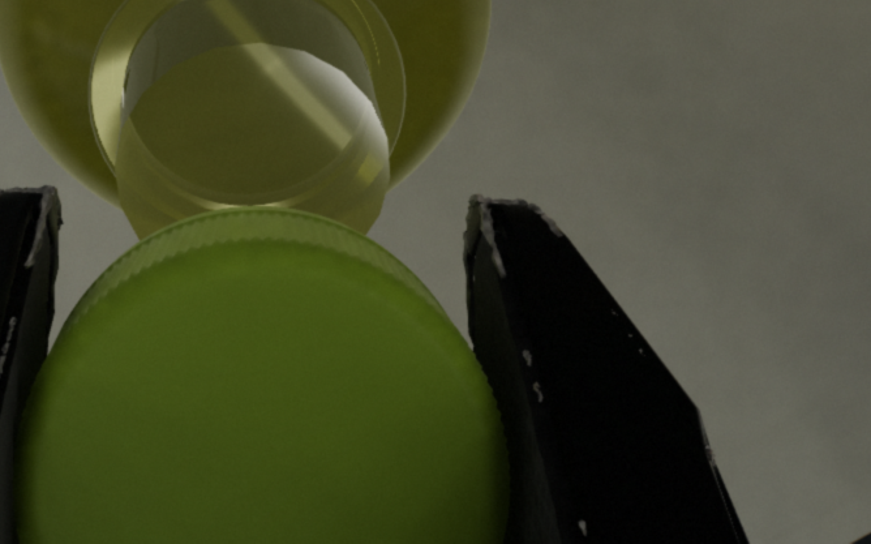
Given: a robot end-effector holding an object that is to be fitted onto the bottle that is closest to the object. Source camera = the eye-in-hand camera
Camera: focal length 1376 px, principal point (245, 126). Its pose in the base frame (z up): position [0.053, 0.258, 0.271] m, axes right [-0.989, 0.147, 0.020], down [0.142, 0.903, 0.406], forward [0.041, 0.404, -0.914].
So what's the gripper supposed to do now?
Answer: Tilt the object's rear end 22 degrees away from the viewer, pivoting on its leading end. Shift the object 0.7 mm to the right and 4.6 mm toward the viewer. Then guide it straight on.
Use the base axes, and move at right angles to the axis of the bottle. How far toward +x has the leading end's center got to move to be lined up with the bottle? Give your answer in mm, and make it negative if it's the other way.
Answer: -1.1
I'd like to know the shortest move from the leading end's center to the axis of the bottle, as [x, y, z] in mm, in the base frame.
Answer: [-1.1, -4.5, 0.0]
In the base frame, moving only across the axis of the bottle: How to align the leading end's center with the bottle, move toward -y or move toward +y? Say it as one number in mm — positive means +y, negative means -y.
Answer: -4.5
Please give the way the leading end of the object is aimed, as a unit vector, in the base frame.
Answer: [0.04, 0.37, -0.93]
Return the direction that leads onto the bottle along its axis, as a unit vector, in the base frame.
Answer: [0.00, 0.00, -1.00]
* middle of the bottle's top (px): (253, 172)
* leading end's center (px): (256, 414)
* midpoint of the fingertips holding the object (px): (265, 185)
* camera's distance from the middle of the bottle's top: 12.1 cm
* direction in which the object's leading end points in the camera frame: [-0.01, -0.04, 1.00]
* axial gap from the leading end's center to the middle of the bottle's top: 29.1 mm
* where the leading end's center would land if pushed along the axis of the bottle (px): (247, 219)
